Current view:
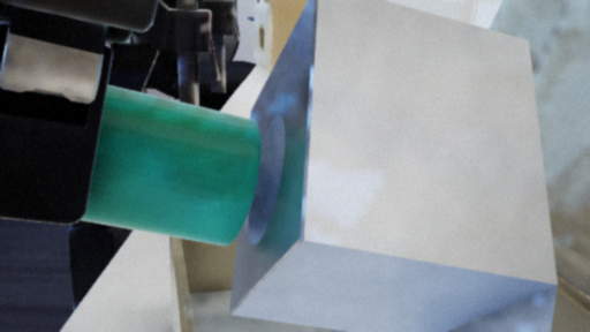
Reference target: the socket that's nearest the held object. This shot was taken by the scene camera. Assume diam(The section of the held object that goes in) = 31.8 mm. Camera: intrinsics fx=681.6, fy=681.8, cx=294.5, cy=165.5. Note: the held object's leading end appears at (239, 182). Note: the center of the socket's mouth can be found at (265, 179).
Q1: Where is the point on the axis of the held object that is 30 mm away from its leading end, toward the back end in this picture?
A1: (117, 156)
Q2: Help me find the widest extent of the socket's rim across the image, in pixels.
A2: 131 px
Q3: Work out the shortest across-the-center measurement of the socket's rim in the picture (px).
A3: 27 px
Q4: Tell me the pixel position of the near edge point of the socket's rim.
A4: (280, 182)
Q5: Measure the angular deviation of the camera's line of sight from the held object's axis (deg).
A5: 75 degrees
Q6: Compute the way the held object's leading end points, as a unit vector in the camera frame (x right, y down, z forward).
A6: [0.92, 0.21, 0.33]
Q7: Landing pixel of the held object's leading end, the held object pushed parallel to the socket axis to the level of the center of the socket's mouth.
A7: (264, 187)
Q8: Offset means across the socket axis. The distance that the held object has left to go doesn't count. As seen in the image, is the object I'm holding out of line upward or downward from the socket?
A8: downward
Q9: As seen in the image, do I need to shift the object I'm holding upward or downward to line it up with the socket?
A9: upward
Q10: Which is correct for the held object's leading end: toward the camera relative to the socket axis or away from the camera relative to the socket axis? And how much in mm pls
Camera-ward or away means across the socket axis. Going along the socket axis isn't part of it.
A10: toward, 1.0 mm
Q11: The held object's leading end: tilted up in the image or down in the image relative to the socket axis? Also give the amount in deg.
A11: down, 1 degree
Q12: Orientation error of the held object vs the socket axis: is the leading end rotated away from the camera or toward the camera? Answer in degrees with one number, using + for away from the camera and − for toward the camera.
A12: 5
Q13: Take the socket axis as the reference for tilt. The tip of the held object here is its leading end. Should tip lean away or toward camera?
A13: toward
